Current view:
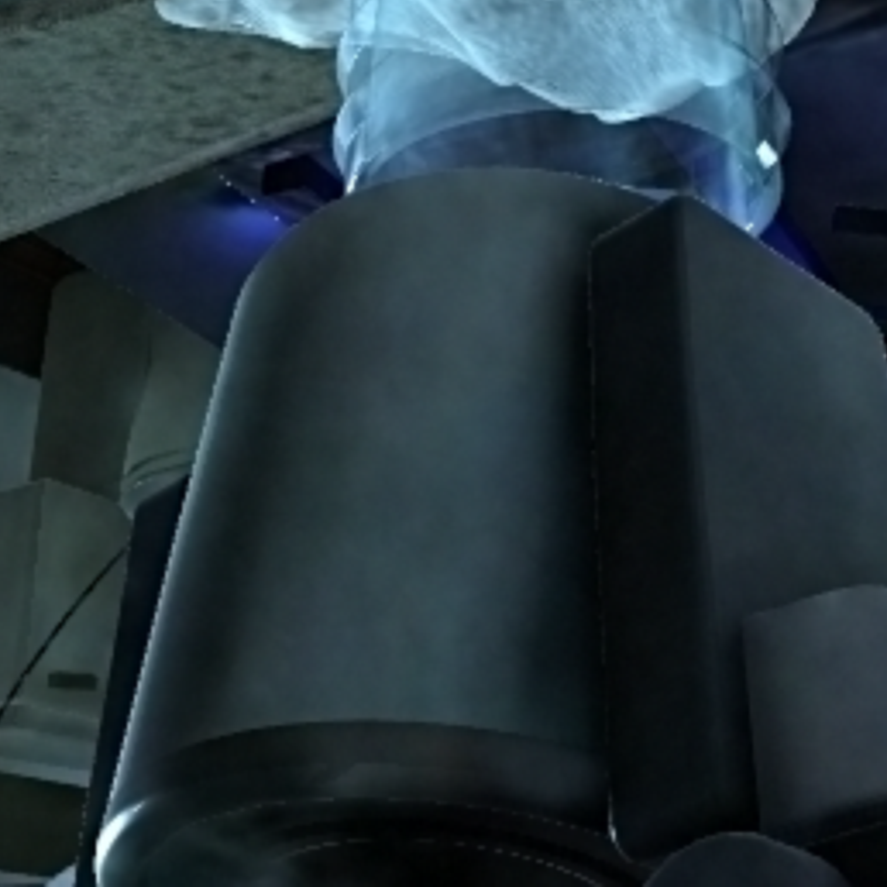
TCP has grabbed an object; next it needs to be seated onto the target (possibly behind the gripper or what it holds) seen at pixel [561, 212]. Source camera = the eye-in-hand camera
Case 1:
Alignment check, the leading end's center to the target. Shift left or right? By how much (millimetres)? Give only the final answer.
3.4 mm right
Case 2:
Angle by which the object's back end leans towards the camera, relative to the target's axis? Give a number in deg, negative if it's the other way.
+18
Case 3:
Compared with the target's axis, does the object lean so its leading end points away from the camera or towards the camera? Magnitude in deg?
18° away
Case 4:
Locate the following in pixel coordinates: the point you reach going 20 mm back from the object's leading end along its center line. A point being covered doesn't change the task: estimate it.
[489, 606]
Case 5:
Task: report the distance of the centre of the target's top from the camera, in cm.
12.9 cm
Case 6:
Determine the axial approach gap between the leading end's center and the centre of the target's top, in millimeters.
14.1
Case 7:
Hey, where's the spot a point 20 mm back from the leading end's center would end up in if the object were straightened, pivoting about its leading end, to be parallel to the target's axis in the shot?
[522, 643]
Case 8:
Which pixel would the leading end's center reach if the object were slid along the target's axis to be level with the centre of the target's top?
[518, 203]
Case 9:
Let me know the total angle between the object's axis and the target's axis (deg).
19
